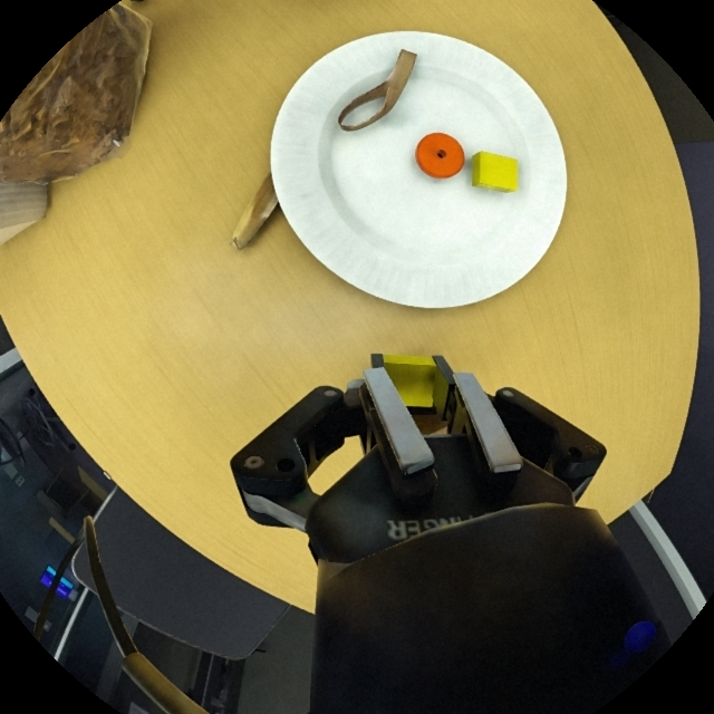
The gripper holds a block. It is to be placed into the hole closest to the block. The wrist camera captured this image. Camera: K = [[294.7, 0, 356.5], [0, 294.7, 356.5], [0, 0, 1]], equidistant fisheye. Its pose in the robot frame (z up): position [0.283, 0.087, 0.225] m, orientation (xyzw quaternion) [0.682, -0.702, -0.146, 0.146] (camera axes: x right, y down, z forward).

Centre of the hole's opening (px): [415, 408]
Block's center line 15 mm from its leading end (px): [407, 378]
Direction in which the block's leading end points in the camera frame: [-0.02, 0.92, 0.39]
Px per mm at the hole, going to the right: 1.6
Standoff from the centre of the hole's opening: 5.4 mm
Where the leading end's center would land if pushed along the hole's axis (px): [404, 408]
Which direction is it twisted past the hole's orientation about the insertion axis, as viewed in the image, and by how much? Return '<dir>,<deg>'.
clockwise,6
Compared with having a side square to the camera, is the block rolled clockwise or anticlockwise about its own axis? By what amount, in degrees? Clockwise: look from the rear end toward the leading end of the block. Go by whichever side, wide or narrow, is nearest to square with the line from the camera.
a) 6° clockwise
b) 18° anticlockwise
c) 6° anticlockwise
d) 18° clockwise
c
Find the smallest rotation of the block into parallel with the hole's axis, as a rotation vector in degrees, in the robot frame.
[0, -1, 0]
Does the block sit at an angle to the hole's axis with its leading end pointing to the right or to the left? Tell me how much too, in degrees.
0°
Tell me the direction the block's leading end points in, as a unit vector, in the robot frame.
[-1.00, 0.04, 0.01]
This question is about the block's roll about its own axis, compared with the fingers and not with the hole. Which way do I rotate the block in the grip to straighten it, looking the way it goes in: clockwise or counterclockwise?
counterclockwise
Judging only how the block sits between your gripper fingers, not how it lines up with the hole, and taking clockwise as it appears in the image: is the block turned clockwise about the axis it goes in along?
Yes
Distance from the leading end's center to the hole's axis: 6.7 mm
